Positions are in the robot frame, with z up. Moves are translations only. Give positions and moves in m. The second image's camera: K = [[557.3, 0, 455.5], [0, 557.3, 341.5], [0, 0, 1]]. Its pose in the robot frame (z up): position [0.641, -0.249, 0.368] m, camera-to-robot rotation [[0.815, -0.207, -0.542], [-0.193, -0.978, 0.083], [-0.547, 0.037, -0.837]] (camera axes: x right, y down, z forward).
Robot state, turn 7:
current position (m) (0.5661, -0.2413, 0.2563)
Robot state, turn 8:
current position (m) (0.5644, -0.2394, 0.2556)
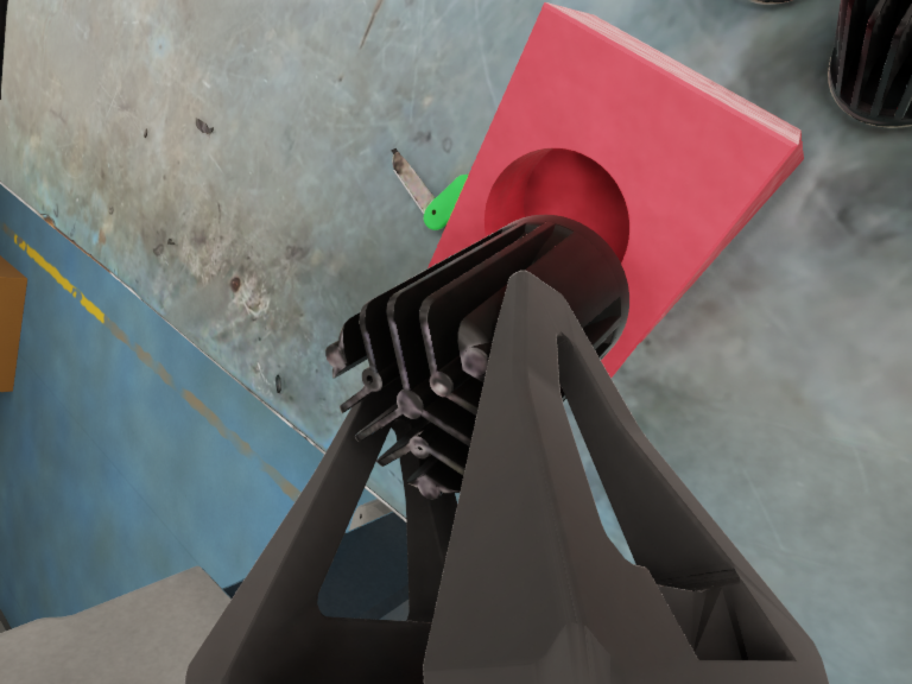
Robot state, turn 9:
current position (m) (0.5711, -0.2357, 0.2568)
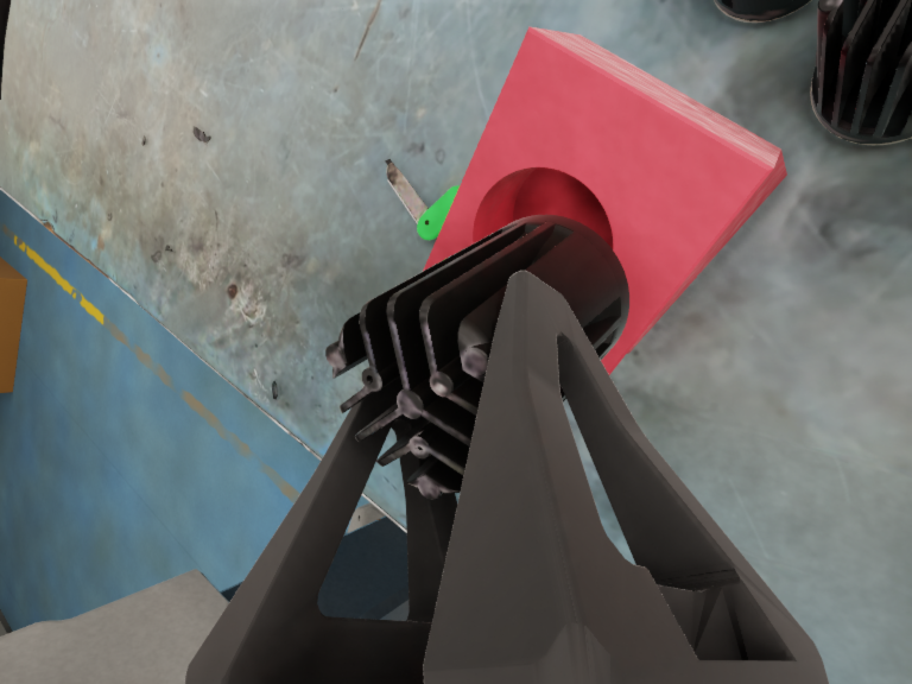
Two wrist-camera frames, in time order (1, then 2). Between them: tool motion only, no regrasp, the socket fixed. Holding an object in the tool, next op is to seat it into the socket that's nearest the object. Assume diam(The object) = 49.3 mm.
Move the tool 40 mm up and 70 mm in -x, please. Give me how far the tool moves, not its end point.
(-0.0700, 0.0000, 0.0400)

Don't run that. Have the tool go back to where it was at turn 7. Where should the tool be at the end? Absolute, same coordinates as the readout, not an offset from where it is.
(0.5661, -0.2413, 0.2563)

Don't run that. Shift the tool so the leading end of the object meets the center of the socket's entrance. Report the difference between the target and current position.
(-0.0100, 0.0222, -0.0253)
